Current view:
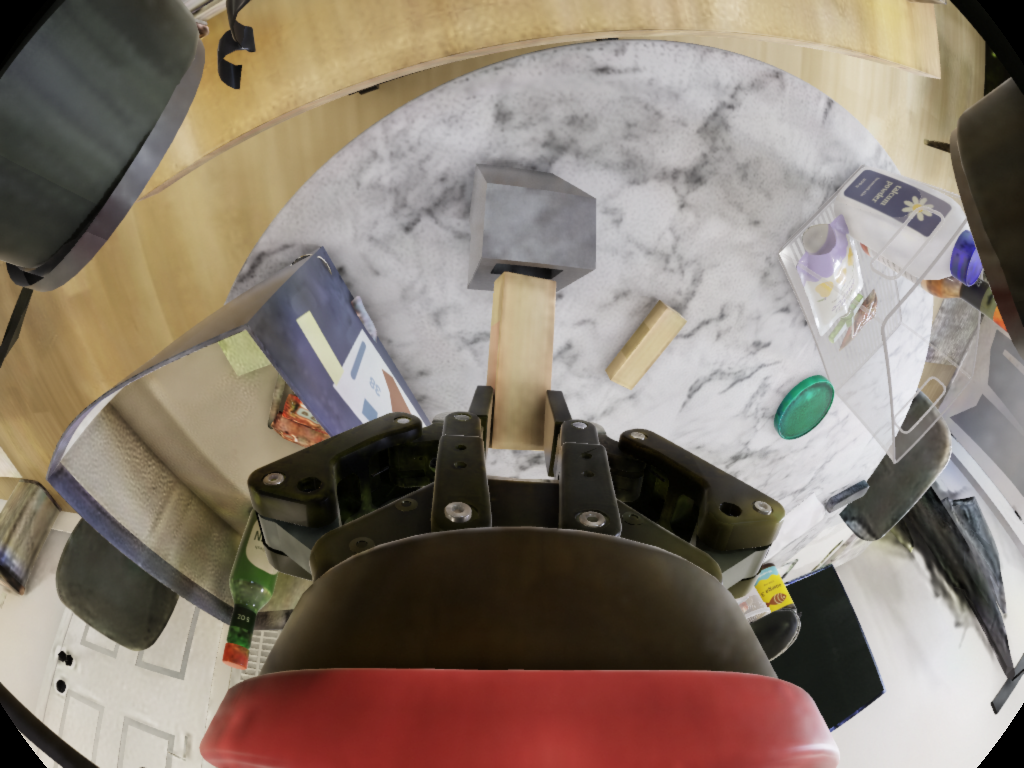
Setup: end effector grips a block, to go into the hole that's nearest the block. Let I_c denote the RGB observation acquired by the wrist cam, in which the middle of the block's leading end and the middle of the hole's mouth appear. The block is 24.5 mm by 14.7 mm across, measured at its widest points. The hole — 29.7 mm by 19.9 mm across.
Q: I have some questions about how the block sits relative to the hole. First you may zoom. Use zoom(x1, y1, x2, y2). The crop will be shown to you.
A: zoom(410, 220, 650, 460)
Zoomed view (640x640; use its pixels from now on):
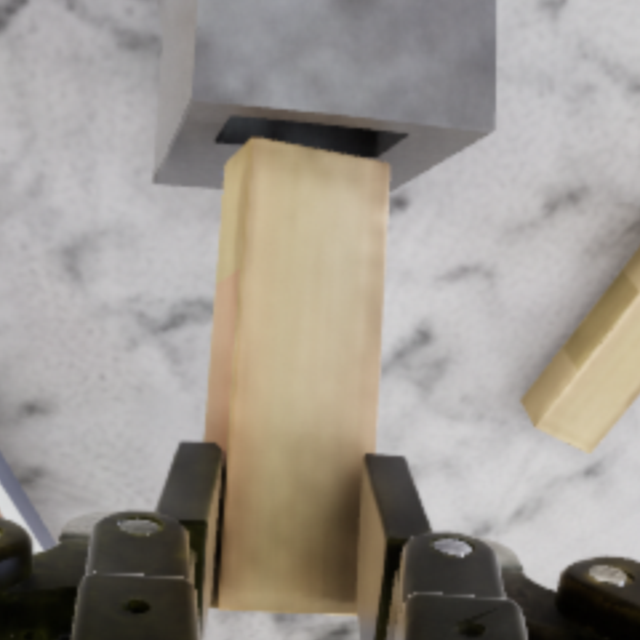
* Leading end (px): (306, 161)
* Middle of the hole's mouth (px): (308, 137)
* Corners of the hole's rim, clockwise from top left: (230, 115), (410, 133), (376, 158), (213, 142)
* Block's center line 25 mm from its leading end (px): (297, 306)
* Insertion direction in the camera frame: [0.05, -1.00, -0.03]
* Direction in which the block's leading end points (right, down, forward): [0.07, -0.99, 0.10]
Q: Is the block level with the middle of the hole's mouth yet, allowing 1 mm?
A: No
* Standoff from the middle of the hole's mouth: 4.4 mm
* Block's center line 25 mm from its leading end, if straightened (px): (300, 309)
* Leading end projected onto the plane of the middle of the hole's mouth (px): (308, 136)
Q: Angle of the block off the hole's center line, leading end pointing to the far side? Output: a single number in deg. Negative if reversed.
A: 7
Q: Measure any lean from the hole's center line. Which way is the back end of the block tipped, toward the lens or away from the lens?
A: Toward the lens
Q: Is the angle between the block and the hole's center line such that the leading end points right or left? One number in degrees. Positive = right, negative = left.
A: 1
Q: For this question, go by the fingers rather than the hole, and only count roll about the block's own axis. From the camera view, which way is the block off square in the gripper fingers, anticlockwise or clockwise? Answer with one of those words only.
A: clockwise
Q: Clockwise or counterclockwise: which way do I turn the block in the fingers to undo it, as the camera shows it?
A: counterclockwise
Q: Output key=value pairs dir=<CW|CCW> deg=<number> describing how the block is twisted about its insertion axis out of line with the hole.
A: dir=CW deg=8
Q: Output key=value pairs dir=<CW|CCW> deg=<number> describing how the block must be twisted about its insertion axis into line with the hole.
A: dir=CCW deg=8
